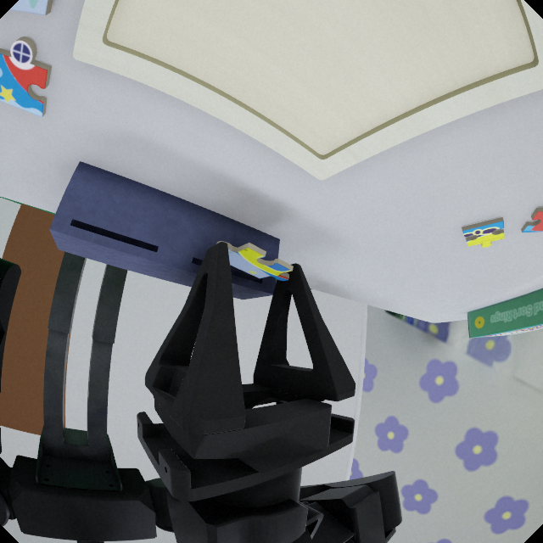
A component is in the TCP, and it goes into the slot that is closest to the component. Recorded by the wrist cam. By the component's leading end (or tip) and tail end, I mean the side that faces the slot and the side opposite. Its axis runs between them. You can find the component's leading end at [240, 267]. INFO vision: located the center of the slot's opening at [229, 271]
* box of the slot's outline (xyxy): [191, 257, 262, 283]
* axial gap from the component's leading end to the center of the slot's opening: 6.5 mm
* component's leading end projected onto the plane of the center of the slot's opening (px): [234, 269]
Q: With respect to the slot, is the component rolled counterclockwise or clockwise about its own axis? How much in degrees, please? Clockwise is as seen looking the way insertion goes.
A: clockwise, 7°
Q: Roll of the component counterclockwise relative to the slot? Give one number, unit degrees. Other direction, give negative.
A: -7
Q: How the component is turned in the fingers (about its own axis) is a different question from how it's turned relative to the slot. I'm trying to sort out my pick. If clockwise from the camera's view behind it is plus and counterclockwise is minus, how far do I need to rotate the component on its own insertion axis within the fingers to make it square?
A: -11°
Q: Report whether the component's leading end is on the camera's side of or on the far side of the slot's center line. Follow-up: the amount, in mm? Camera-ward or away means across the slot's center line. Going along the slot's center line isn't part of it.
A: far side, 3.8 mm
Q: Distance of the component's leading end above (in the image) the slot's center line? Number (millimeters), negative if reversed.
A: 0.1
